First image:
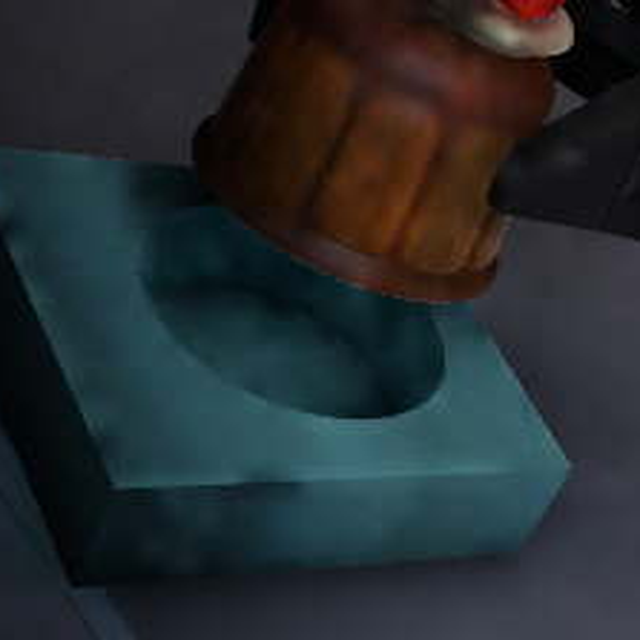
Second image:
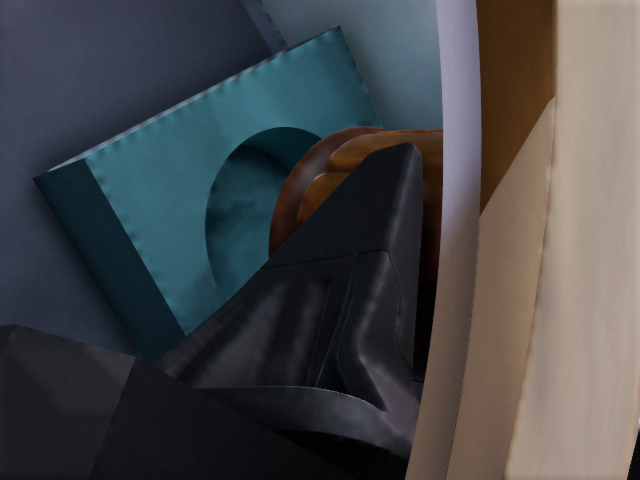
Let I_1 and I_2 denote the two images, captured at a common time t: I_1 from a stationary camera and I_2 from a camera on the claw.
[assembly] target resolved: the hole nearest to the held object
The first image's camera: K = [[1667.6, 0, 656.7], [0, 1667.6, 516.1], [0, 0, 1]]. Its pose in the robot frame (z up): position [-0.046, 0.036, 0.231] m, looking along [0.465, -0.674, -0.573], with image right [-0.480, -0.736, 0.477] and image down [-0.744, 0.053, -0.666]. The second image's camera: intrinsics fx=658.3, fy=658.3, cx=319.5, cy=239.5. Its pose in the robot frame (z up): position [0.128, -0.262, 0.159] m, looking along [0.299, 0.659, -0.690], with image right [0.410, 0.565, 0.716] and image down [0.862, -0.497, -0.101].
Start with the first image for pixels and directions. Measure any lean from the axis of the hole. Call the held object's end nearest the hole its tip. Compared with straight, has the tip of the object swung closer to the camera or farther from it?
closer
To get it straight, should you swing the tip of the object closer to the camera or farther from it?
farther
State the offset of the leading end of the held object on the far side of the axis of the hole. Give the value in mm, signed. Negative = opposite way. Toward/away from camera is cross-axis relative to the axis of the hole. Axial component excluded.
5
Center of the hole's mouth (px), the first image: (297, 307)
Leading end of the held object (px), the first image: (344, 214)
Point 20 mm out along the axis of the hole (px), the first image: (332, 233)
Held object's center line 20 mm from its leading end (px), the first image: (384, 128)
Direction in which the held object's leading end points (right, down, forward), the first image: [-0.47, 0.75, 0.46]
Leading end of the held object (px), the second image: (359, 250)
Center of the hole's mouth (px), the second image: (301, 239)
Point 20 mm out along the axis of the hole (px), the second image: (355, 231)
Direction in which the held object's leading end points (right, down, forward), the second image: [-0.71, -0.04, 0.70]
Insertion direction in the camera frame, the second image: [-0.72, 0.10, 0.69]
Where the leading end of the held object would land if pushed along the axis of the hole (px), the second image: (299, 257)
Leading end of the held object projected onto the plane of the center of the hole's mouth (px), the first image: (305, 296)
